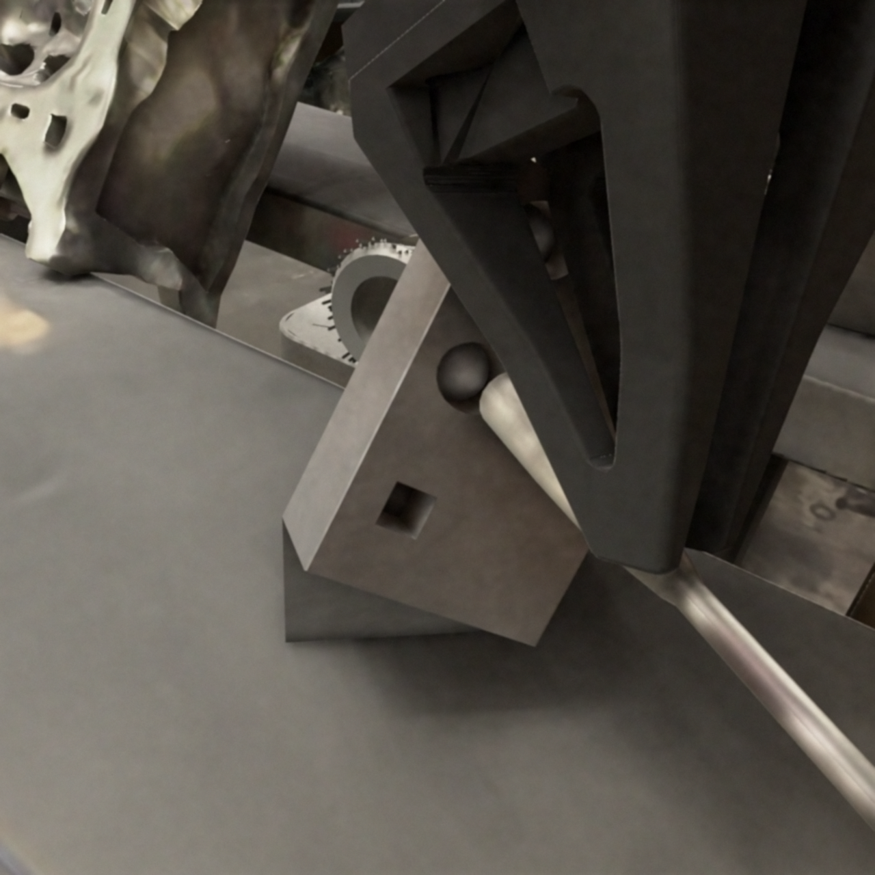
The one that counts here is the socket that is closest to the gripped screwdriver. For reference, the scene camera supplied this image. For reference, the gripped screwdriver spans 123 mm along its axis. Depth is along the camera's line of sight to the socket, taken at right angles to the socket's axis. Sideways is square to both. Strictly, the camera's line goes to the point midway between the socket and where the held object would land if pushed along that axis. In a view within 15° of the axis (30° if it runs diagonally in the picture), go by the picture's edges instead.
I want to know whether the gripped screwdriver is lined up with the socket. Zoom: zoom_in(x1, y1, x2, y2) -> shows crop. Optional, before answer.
zoom_in(370, 290, 590, 510)
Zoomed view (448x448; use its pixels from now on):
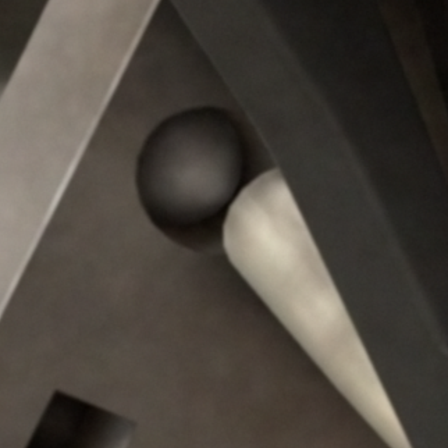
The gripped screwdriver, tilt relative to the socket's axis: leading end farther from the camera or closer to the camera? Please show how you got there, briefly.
Leading end at (287, 219)
10 mm back along its center line: (346, 285)
If it were straight, that would be at (336, 248)
The difference has a component of 33.0 px farther from the camera
At about 10.06 px/mm, that's 33.0 / 10.06 = 3.3 mm
Its back end leans asin(3.3 / 10) = 19° that way, so its leading end points closer to the camera
=> Closer
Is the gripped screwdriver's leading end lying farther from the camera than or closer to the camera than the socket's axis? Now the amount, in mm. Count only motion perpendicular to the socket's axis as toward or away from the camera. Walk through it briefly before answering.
Leading end at (287, 219), socket at (213, 181)
Gap along the axis ≈ 3.6 mm
Pushed straight in, it lands at (270, 210)
Its miss has a component of 64.3 px farther from the camera
Scale that way ≈ 9.76 px/mm
Offset = 64.3 / 9.76 = 6.6 mm
=> 6.6 mm farther
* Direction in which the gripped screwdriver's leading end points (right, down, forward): [-0.45, -0.60, 0.66]
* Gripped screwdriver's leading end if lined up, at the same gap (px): (228, 190)
